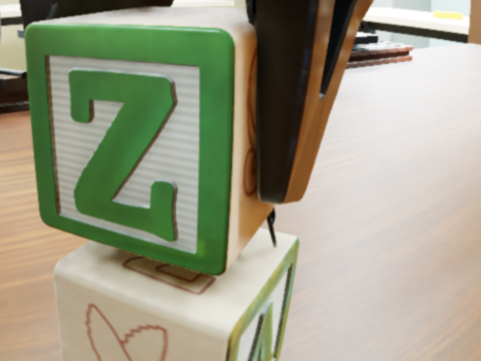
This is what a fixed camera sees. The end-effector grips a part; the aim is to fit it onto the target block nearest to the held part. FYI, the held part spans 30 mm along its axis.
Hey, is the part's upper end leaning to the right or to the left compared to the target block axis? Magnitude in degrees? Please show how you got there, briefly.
Lower end at [173, 209]
30 mm back along its center line: [172, 17]
If it were straight, that would be at [175, 17]
The difference has a component of 2.6 px to the left
At about 6.97 px/mm, that's 2.6 / 6.97 = 0.4 mm
Its upper end leans asin(0.4 / 30) = 1° that way, so its lower end points to the right
Answer: 1 degree left

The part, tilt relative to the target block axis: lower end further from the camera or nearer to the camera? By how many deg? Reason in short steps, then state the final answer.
If it were straight, the part would be seen about 64° from end-on
It's seen about 63° from end-on
Its upper end leans 64 - 63 = 1° nearer to the camera, so its lower end points further from the camera
Answer: 1 degree further

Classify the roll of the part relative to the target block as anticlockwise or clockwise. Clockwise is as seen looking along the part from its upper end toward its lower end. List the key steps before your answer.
Across its lower end, its midline runs from [96, 190] to [264, 229]
Matched to the target block, that would run from [98, 189] to [262, 230]
So it's rolled about 2° anticlockwise
Answer: anticlockwise

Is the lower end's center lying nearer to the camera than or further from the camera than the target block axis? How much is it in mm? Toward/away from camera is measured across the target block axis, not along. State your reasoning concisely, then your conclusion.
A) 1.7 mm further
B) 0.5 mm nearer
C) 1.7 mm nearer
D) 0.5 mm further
Lower end at [173, 209], target block at [183, 250]
Gap along the axis ≈ 6.6 mm
Pushed straight on, it lands at [172, 245]
Its miss has a component of 5.3 px further from the camera
Scale that way ≈ 3.08 px/mm
Offset = 5.3 / 3.08 = 1.7 mm
Answer: A

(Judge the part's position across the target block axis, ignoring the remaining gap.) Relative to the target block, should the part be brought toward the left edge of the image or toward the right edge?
It should be brought toward the right edge.

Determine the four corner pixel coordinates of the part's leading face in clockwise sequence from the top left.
[38, 225], [141, 163], [291, 190], [224, 281]
